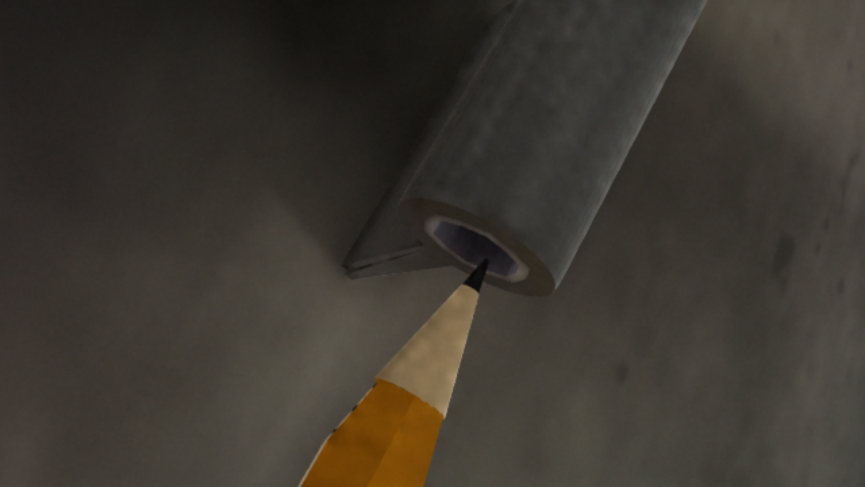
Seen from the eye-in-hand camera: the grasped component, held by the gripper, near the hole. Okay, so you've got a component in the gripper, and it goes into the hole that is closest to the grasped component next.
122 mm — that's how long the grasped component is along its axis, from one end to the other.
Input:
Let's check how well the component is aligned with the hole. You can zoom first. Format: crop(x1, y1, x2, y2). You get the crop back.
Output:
crop(340, 90, 710, 460)
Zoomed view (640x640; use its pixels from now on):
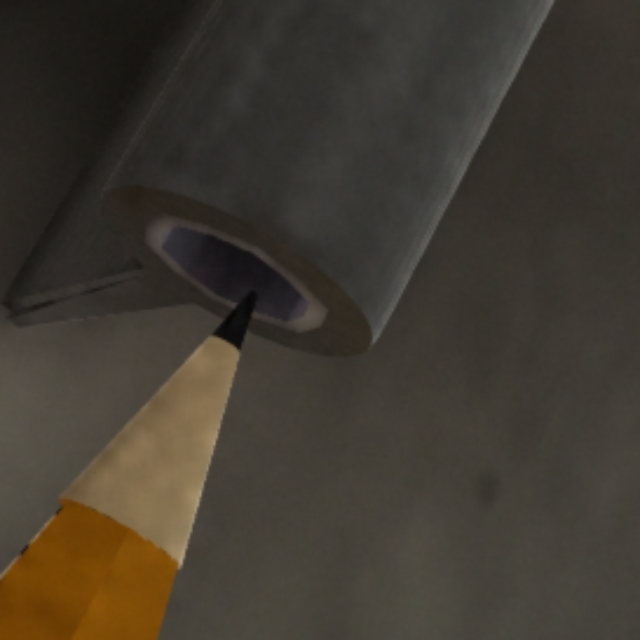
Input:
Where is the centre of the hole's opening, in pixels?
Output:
(233, 274)
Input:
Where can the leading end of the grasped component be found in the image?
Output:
(253, 292)
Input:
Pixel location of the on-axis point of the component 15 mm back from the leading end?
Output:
(66, 628)
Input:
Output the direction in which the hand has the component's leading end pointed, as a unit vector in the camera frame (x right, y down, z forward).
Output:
[0.48, -0.83, 0.29]
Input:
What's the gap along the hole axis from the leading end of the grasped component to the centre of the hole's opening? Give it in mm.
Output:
1 mm
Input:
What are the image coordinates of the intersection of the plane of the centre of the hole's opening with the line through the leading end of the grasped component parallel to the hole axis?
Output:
(265, 272)
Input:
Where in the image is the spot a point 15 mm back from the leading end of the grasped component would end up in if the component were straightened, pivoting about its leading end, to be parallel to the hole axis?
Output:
(68, 628)
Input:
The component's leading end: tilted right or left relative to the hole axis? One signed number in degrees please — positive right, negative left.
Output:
0
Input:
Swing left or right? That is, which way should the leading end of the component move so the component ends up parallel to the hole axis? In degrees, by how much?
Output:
0°
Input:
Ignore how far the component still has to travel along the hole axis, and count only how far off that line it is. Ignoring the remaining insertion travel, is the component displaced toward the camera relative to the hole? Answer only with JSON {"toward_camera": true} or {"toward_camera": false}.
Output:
{"toward_camera": true}
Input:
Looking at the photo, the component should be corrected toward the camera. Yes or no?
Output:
No
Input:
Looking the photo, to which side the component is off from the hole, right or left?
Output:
Right
